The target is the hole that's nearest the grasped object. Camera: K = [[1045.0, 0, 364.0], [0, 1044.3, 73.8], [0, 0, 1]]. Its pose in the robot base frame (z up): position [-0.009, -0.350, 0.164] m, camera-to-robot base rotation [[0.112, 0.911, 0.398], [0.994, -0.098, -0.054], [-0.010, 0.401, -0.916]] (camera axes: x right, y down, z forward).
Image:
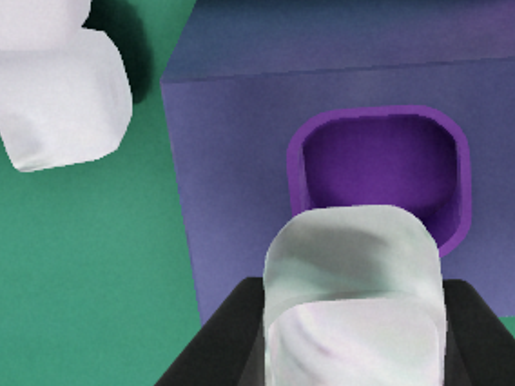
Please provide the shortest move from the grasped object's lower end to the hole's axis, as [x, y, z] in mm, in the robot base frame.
[5.8, 2.4, 0.0]
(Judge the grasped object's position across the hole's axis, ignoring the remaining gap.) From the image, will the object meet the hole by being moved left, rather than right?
No
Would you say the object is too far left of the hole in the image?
Yes
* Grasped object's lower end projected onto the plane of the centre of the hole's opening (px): (358, 154)
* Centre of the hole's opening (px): (380, 188)
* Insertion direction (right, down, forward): [0.01, -0.40, 0.92]
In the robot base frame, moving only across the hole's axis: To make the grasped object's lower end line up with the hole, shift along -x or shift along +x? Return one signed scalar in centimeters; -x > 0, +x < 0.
-0.58
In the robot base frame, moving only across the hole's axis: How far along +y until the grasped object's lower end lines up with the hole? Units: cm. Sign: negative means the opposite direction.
0.24
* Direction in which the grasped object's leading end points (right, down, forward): [0.00, -0.51, 0.86]
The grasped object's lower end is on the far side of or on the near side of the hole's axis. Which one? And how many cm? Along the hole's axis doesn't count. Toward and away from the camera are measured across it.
Near side, 0.55 cm
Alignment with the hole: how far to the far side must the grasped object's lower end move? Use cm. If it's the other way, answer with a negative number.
0.55
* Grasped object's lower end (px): (355, 258)
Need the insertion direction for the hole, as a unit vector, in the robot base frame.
[0.00, 0.00, -1.00]
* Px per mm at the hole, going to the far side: 6.2
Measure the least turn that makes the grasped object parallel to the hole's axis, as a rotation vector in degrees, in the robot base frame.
[0, -7, 0]
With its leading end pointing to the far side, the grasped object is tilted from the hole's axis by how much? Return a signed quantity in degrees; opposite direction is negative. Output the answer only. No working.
-7
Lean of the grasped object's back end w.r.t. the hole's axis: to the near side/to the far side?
Far side
